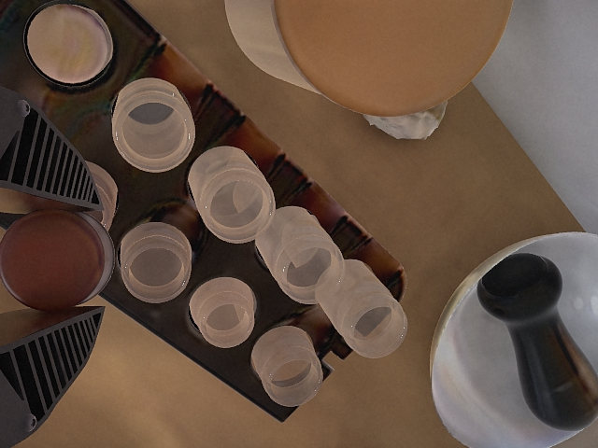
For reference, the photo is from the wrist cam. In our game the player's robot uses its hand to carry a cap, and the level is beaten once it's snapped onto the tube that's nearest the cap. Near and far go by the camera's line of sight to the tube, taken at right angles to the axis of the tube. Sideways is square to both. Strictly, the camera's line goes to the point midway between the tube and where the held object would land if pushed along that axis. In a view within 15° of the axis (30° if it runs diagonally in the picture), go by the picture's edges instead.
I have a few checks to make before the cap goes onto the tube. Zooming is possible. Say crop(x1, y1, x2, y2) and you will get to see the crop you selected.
crop(0, 190, 220, 410)
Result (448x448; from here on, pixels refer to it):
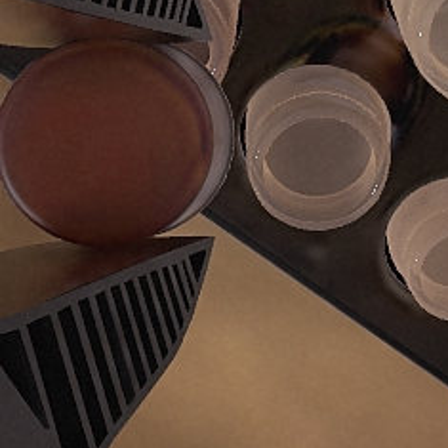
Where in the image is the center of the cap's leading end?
[130, 137]
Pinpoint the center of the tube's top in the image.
[145, 57]
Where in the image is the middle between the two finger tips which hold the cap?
[128, 141]
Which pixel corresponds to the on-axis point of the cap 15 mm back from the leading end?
[103, 142]
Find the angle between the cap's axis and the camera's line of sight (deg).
14°
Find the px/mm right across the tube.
6.1
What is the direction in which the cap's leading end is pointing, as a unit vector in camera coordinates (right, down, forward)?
[-0.14, 0.01, 0.99]
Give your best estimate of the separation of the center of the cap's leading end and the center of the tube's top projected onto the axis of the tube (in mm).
30.1 mm
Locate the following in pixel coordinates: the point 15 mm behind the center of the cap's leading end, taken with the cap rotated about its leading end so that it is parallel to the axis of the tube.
[118, 175]
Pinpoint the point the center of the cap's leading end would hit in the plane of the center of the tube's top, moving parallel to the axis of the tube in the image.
[149, 74]
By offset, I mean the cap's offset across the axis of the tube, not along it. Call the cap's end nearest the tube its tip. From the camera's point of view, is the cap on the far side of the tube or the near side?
The far side
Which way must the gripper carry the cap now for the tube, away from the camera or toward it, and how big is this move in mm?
Toward the camera, 2.8 mm.
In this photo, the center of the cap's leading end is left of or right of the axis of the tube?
right
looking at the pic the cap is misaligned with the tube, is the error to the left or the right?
to the right
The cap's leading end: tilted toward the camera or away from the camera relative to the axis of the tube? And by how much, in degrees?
away, 16°
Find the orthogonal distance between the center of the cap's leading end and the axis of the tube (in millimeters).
3.2 mm
